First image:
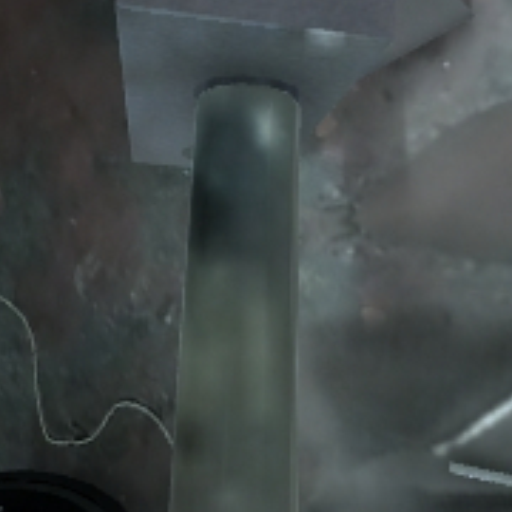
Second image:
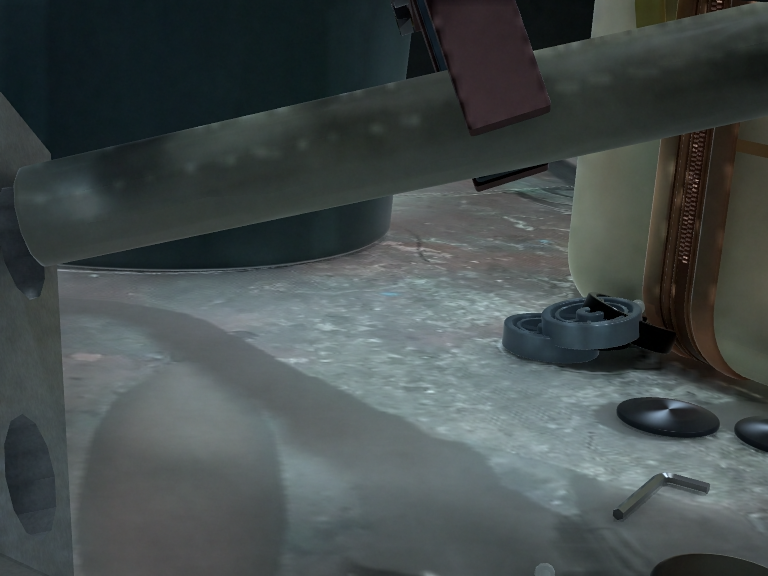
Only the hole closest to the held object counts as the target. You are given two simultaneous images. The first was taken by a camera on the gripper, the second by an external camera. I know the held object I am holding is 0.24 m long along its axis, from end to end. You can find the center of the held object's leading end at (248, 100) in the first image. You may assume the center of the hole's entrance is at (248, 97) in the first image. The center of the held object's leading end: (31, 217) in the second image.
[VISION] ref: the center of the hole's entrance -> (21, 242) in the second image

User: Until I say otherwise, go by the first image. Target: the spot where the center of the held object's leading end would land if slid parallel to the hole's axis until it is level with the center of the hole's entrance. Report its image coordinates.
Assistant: (248, 88)
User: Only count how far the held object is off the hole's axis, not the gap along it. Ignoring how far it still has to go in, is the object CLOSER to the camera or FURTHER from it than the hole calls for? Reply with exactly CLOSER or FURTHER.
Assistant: CLOSER
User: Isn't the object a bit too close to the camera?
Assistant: Yes
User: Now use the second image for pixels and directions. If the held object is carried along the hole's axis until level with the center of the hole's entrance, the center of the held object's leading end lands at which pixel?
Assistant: (19, 220)
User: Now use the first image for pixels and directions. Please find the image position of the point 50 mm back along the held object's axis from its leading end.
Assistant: (236, 290)
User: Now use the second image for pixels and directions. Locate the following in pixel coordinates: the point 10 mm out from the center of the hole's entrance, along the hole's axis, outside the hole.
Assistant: (57, 235)
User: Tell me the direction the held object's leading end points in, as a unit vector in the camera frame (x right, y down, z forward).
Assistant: [-0.98, 0.21, 0.08]
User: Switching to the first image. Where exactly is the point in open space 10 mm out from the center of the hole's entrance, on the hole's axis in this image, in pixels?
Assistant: (246, 131)
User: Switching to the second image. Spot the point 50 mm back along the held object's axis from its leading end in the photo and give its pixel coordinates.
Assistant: (211, 178)
